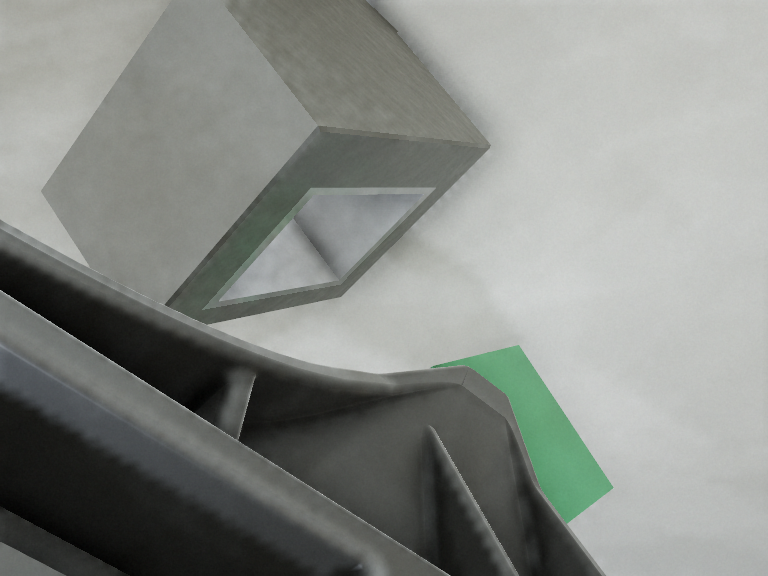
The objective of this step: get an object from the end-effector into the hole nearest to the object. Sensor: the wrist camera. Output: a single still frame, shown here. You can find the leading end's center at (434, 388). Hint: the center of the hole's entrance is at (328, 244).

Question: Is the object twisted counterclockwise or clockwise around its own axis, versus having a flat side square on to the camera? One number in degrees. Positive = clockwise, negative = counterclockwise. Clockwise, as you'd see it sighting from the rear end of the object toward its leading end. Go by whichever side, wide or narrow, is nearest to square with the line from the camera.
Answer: -30
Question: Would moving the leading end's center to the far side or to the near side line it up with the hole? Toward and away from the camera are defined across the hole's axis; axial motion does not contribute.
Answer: Near side
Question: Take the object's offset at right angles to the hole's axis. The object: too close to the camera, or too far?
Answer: Too far
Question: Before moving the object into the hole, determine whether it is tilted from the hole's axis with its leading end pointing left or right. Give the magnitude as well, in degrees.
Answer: 5 degrees right
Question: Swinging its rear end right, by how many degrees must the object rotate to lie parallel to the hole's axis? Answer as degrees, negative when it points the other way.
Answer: 5
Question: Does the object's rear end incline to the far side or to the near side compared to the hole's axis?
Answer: Near side
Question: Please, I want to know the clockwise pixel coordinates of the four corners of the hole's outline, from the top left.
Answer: (313, 195), (424, 193), (339, 280), (217, 301)
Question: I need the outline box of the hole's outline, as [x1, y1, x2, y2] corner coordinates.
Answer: [217, 193, 424, 301]
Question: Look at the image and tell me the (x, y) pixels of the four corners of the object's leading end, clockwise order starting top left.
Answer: (340, 436), (432, 365), (519, 344), (436, 405)
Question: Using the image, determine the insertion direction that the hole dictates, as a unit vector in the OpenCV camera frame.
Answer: [-0.58, -0.77, 0.24]
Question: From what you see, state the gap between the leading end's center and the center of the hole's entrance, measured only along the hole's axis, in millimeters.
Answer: 34.2
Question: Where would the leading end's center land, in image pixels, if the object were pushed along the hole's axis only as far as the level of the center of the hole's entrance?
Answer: (341, 262)
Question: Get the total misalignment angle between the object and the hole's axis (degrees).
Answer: 6
